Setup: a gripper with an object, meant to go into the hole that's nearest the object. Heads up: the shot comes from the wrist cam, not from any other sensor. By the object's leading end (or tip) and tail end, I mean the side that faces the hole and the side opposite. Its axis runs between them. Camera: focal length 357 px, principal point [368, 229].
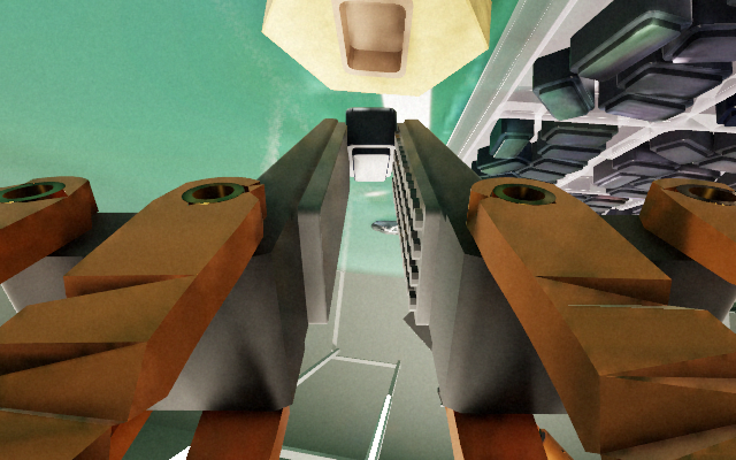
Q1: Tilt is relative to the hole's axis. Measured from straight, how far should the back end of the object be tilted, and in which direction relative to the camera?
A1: 2.0°, away from the camera
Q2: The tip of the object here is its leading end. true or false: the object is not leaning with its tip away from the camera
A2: false
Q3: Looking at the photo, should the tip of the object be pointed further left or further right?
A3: It should be pointed further right.
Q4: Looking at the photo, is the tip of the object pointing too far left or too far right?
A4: It's pointing too far left.
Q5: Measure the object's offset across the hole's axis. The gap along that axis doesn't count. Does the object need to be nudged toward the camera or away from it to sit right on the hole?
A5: Toward it
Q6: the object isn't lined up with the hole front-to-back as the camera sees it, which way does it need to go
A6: forward, toward the camera
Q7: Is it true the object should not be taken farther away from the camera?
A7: Yes
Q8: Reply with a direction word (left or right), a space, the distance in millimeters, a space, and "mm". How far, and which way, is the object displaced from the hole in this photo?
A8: right 2.2 mm
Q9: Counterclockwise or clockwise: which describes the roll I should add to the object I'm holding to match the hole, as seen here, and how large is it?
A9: Counterclockwise, 2.5°.
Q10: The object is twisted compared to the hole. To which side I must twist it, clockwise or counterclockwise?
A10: Counterclockwise
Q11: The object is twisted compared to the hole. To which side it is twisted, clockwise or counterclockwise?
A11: Clockwise
